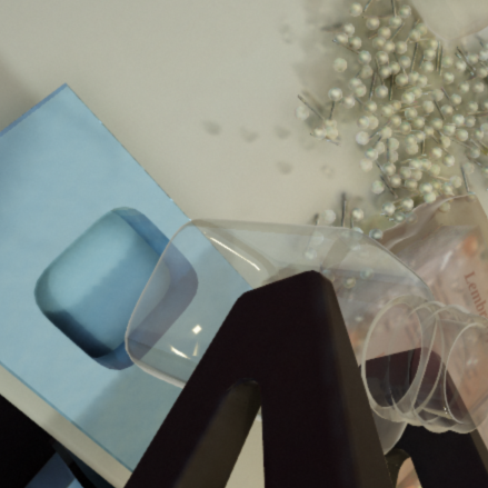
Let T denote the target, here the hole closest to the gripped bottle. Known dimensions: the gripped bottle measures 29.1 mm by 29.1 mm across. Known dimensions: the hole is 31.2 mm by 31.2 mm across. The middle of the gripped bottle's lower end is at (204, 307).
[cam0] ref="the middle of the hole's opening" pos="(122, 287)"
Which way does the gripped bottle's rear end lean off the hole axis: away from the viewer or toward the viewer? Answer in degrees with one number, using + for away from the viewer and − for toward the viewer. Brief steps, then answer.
Leading end at (204, 307)
50 mm back along its center line: (415, 359)
If it were straight, that would be at (376, 344)
The difference has a component of 43.7 px away from the viewer
At about 5.63 px/mm, that's 43.7 / 5.63 = 7.8 mm
Its rear end leans asin(7.8 / 50) = 9° that way, so its leading end points toward the viewer
Final answer: +9
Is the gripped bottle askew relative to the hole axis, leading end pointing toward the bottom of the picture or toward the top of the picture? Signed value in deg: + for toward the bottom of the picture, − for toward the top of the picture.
-1
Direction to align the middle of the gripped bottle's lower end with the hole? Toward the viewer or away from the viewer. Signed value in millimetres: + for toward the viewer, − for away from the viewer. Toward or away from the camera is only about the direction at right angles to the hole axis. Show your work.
Leading end at (204, 307), hole at (122, 287)
Gap along the axis ≈ 37.2 mm
Pushed straight in, it lands at (135, 292)
Its miss has a component of 14.2 px away from the viewer
Scale that way ≈ 4.18 px/mm
Offset = 14.2 / 4.18 = 3.4 mm
Final answer: +3.4
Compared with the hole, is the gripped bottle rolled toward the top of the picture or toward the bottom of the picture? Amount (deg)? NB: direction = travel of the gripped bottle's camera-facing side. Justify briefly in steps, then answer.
Across its leading end, its midline runs from (170, 378) to (234, 242)
Matched to the hole, that would run from (154, 367) to (247, 254)
So it's rolled about 17° toward the bottom of the picture
Final answer: down, 17°
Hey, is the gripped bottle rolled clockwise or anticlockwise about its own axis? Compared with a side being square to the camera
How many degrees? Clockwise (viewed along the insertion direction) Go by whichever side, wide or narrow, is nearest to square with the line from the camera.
clockwise, 11°
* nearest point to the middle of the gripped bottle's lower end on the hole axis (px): (188, 300)
